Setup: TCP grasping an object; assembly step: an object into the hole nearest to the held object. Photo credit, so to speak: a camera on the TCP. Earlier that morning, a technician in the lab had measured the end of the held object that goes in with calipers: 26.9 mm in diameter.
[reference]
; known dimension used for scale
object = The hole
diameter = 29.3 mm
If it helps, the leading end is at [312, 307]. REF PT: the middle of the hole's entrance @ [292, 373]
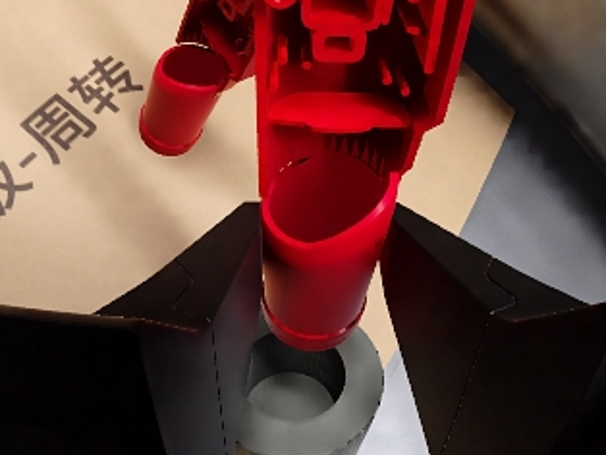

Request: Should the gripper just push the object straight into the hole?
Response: Not yet. Tilt the object's rear end 7° further from the camera, pivoting on its leading end. Move the object 0.4 cm to the left and 1.3 cm nearer to the camera. Then slide it straight in.
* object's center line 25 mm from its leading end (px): [318, 259]
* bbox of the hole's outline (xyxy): [239, 329, 345, 421]
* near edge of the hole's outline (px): [287, 421]
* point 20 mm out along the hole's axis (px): [295, 338]
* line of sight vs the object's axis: 27°
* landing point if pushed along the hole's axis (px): [309, 334]
